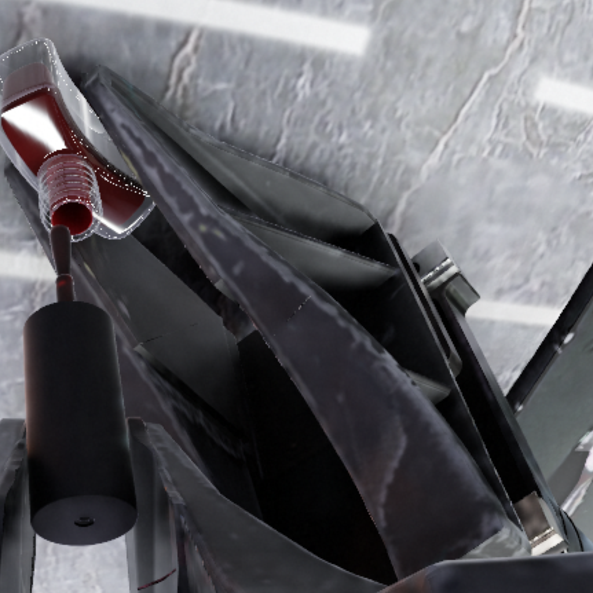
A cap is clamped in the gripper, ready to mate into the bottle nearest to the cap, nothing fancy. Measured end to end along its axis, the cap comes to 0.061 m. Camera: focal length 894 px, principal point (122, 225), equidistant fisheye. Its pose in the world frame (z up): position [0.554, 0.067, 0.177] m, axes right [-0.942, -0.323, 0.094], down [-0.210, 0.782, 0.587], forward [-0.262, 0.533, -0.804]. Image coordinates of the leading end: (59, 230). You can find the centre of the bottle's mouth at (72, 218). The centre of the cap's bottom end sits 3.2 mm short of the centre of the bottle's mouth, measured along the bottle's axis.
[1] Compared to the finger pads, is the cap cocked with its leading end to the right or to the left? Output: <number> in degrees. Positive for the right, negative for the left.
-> -4

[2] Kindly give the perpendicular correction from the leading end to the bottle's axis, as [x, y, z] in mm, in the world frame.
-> [-2.3, -0.9, 0.0]

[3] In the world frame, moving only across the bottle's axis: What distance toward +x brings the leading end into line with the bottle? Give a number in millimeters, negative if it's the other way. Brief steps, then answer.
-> Move to the right ≈ 2.5 mm, along [-0.94, -0.34, 0.00]
Move away from the viewer ≈ 0.0 mm, along [-0.34, 0.94, 0.00]
x: 2.5 × -0.94 + 0.0 × -0.34 = -2.3 mm
=> -2.3

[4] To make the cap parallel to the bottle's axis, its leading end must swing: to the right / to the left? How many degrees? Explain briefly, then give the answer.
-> Leading end at (59, 230)
50 mm back along its center line: (77, 458)
If it were straight, that would be at (73, 438)
The difference has a component of 2.2 px to the right
At about 6.94 px/mm, that's 2.2 / 6.94 = 0.3 mm
Its rear end leans asin(0.3 / 50) = 0° that way
=> 0 degrees

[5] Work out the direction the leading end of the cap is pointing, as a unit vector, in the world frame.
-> [0.04, -0.09, -0.99]

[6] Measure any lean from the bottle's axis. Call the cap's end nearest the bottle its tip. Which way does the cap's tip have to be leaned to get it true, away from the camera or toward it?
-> Away

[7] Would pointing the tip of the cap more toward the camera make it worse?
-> Yes

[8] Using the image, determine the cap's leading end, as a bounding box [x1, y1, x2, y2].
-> [49, 222, 69, 237]

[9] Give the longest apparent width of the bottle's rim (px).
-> 39

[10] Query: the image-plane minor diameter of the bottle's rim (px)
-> 32

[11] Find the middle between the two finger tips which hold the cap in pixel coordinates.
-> (79, 413)

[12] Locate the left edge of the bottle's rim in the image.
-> (52, 220)

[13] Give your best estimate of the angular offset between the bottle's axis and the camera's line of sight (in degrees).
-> 36

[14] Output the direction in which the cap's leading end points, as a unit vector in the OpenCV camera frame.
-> [-0.10, -0.66, 0.74]

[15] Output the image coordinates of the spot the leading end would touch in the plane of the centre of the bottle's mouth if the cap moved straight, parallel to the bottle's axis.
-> (58, 220)

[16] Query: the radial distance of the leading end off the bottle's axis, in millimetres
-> 2.5
